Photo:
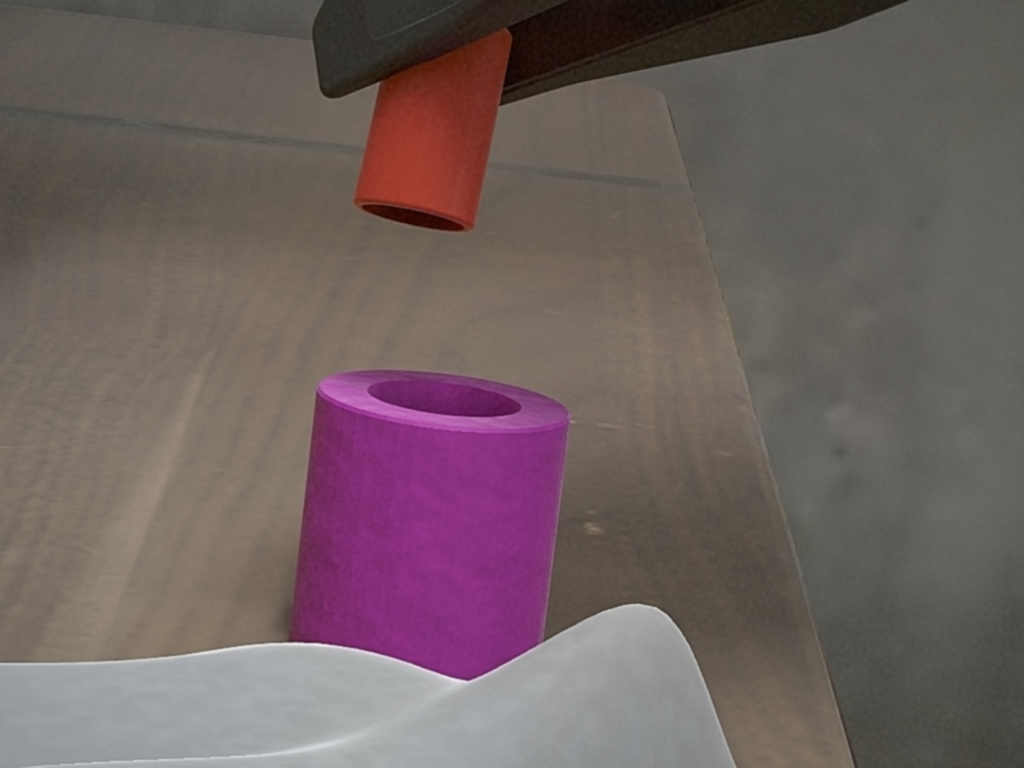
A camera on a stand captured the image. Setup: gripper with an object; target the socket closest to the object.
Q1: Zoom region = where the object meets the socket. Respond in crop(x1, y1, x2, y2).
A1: crop(30, 0, 570, 540)
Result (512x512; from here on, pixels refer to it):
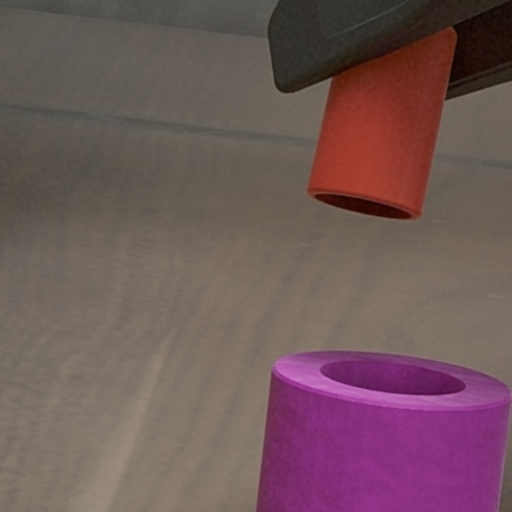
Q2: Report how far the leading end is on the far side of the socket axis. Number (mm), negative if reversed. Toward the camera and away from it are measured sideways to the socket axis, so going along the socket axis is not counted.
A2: +2.2
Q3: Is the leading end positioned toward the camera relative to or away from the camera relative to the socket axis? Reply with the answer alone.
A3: Away
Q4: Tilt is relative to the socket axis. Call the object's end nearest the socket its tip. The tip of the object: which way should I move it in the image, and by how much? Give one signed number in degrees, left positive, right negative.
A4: -5°
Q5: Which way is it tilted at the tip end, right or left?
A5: left
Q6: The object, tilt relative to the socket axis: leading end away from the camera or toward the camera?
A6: Toward
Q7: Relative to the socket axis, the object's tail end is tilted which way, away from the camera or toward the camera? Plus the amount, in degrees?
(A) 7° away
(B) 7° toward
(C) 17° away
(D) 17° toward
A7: C
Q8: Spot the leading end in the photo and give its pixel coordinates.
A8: (363, 206)
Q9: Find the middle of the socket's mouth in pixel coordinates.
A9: (392, 377)
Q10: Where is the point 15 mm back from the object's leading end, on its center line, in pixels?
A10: (383, 112)
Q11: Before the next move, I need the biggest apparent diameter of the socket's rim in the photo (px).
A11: 147
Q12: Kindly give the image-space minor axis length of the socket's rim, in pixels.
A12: 30
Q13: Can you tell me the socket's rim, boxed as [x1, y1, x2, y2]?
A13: [319, 360, 465, 395]
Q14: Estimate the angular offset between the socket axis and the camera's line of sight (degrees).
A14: 78
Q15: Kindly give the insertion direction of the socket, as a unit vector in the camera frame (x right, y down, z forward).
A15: [-0.12, 0.97, 0.20]
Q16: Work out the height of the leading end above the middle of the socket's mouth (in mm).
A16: 25.8
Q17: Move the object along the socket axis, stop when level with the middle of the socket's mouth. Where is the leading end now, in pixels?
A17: (344, 369)
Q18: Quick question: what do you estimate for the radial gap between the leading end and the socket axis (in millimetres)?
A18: 7.9
